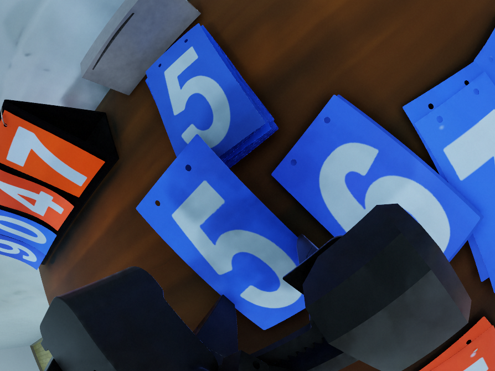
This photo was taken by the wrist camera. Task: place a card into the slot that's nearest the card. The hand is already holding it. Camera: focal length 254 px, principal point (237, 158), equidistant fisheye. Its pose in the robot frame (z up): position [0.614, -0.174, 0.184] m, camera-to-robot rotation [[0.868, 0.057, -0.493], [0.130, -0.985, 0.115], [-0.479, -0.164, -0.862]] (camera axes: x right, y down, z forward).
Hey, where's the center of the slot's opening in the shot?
(110, 41)

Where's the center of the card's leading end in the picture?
(161, 174)

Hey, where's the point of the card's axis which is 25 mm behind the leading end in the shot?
(185, 200)

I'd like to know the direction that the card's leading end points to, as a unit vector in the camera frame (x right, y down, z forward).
[-0.71, -0.70, 0.09]

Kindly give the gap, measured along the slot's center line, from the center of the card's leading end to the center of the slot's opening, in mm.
174.7

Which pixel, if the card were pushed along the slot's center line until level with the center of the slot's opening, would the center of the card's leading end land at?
(114, 47)

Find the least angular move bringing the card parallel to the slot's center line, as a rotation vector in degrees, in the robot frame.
[-16, -15, -7]

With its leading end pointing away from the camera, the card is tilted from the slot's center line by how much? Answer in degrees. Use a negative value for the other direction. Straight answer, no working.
-13

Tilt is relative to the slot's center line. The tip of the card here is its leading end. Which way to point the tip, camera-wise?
Away from the camera.

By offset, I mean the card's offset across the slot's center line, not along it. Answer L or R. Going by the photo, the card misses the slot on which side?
R

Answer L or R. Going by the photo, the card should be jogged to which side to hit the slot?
L

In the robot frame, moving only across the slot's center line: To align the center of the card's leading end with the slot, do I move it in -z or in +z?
+z

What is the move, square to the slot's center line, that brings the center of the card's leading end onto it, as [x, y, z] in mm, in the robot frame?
[2.8, 2.5, 8.6]

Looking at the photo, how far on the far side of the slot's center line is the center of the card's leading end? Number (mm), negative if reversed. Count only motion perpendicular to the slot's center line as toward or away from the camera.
+9.1

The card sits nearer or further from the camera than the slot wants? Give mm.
Further, 9.1 mm.

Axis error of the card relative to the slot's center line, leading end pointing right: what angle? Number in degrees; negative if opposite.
-19

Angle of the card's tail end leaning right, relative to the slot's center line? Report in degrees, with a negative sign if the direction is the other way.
+19
